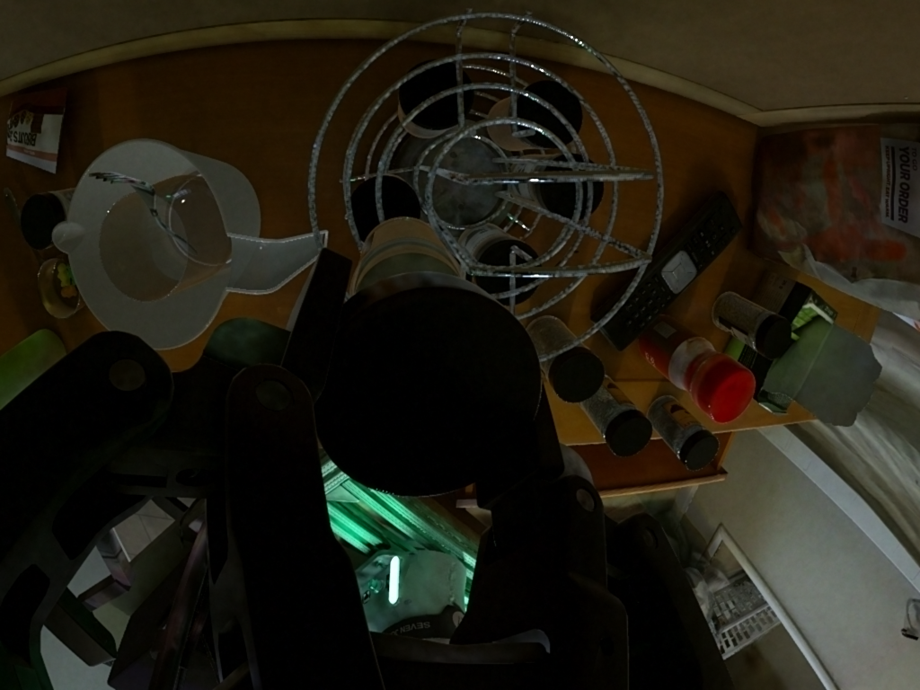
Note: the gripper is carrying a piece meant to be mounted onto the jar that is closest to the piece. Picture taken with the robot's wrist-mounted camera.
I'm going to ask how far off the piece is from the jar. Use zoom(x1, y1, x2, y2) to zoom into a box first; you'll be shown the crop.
zoom(260, 160, 620, 520)
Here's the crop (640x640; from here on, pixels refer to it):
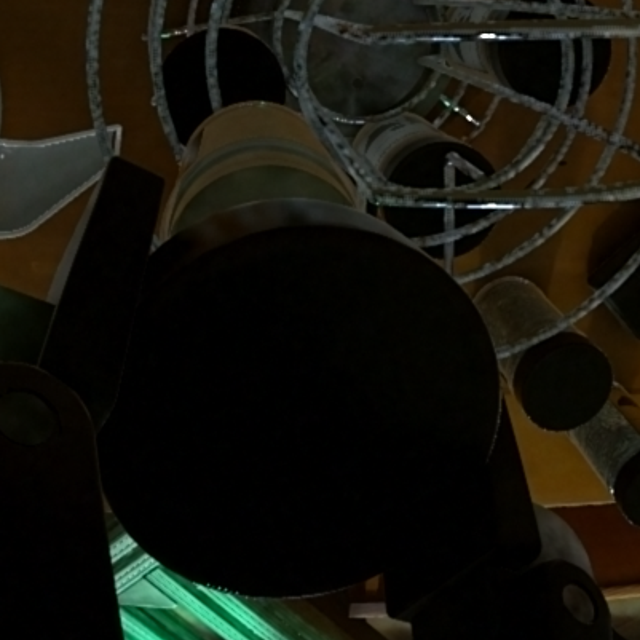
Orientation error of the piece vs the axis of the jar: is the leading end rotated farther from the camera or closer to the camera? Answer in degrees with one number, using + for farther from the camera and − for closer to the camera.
+1
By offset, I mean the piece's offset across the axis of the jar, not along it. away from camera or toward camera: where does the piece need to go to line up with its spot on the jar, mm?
away from camera, 5.6 mm
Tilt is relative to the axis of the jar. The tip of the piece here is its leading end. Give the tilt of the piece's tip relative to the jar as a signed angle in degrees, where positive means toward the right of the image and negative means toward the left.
-7°
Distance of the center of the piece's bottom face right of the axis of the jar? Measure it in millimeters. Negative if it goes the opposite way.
-0.1
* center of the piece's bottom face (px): [284, 385]
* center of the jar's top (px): [265, 248]
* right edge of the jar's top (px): [355, 236]
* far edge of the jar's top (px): [276, 331]
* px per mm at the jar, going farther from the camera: 4.7
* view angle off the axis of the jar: 17 deg
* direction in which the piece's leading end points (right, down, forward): [-0.27, -0.36, 0.89]
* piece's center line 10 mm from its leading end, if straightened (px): [290, 428]
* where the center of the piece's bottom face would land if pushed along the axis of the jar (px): [262, 222]
